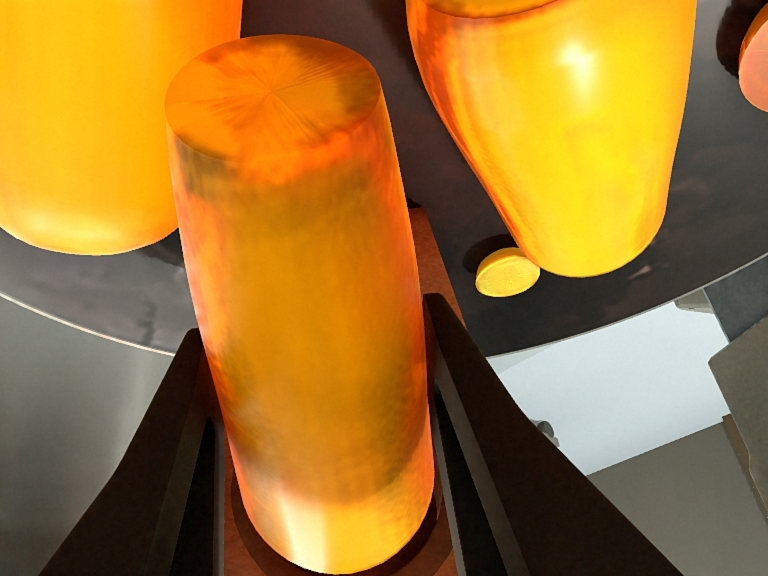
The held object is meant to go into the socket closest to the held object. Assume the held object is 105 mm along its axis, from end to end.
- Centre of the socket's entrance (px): (348,485)
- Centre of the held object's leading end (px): (337,473)
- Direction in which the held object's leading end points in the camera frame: [0.01, 0.62, 0.78]
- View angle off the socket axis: 21 degrees
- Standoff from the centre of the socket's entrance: 9.1 mm
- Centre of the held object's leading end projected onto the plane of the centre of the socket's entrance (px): (339,487)
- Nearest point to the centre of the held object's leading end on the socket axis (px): (347,470)

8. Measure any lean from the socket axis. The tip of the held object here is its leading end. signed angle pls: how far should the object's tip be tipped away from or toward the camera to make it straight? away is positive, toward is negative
+2°

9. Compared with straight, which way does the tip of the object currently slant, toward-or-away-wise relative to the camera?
Toward the camera

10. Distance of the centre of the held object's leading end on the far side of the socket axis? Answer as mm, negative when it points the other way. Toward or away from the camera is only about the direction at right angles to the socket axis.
-0.2

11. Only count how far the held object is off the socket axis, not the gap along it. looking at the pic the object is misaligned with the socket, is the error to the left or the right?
to the left

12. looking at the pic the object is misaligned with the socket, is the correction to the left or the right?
to the right

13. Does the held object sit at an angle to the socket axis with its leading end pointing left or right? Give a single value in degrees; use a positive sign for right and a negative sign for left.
0

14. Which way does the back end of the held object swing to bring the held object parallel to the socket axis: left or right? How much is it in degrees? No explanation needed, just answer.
0 degrees
